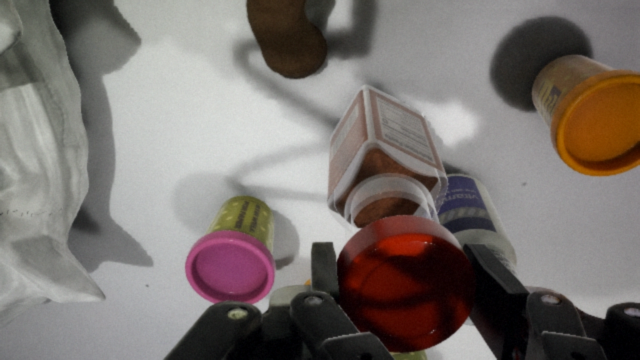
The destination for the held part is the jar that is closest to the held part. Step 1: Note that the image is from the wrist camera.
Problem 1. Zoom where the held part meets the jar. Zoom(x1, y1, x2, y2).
zoom(290, 110, 540, 360)
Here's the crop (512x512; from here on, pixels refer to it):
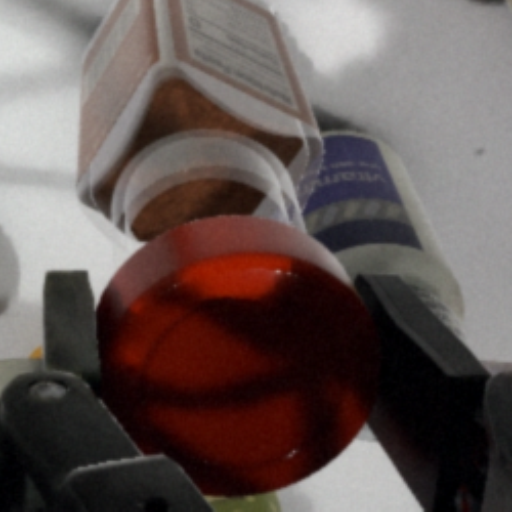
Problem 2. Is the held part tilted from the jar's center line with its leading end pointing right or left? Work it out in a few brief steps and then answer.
Leading end at (224, 336)
10 mm back along its center line: (236, 370)
If it were straight, that would be at (230, 378)
The difference has a component of 6.9 px right
At about 6.49 px/mm, that's 6.9 / 6.49 = 1.1 mm
Its tail end leans asin(1.1 / 10) = 6° that way, so its leading end points left
Answer: Left
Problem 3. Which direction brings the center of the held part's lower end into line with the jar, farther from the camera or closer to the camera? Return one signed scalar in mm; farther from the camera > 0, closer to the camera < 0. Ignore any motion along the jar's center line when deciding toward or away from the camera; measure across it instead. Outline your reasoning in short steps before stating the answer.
Leading end at (224, 336), jar at (209, 250)
Gap along the axis ≈ 33.9 mm
Pushed straight on, it lands at (206, 220)
Its miss has a component of 29.9 px closer to the camera
Scale that way ≈ 4.21 px/mm
Offset = 29.9 / 4.21 = 7.1 mm
Answer: +7.1
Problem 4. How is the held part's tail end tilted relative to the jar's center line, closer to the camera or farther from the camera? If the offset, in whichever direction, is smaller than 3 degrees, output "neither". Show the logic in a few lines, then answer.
Leading end at (224, 336)
10 mm back along its center line: (236, 370)
If it were straight, that would be at (230, 378)
The difference has a component of 6.3 px closer to the camera
At about 4.85 px/mm, that's 6.3 / 4.85 = 1.3 mm
Its tail end leans asin(1.3 / 10) = 7° that way, so its leading end points farther from the camera
Answer: Closer
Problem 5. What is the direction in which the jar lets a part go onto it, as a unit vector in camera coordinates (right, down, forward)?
[0.04, -0.49, 0.87]
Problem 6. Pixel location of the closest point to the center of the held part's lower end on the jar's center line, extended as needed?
(226, 369)
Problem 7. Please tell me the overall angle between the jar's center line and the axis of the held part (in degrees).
10 degrees
